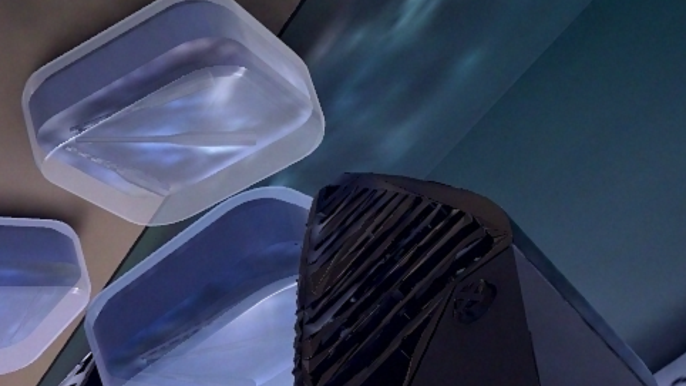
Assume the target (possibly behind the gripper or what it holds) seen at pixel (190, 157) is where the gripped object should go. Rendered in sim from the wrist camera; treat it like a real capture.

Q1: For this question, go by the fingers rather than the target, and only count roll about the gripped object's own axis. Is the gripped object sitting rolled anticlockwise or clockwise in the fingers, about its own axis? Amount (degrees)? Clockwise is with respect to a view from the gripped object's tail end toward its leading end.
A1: 0°
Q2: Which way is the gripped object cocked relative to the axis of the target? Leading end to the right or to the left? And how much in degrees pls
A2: 4° left
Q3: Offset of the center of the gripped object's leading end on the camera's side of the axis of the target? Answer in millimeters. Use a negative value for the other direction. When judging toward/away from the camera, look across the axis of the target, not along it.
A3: 3
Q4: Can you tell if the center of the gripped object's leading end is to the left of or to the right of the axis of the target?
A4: right
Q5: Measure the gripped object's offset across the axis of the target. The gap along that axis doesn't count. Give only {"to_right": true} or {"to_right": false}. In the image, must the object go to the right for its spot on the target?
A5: {"to_right": false}
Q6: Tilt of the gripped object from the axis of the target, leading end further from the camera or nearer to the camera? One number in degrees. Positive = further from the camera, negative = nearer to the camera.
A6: 3
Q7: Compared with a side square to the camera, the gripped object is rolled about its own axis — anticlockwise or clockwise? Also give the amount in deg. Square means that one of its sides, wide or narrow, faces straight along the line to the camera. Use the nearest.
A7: 28° anticlockwise
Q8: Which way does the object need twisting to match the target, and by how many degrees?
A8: Clockwise, 7°
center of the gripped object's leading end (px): (236, 271)
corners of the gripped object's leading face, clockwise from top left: (58, 315), (258, 167), (398, 230), (218, 352)
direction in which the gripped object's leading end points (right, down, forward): [-0.37, -0.82, 0.43]
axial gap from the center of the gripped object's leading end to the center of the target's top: 21 mm
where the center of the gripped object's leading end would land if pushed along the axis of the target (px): (197, 144)
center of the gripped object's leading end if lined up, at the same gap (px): (228, 282)
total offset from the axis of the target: 3 mm
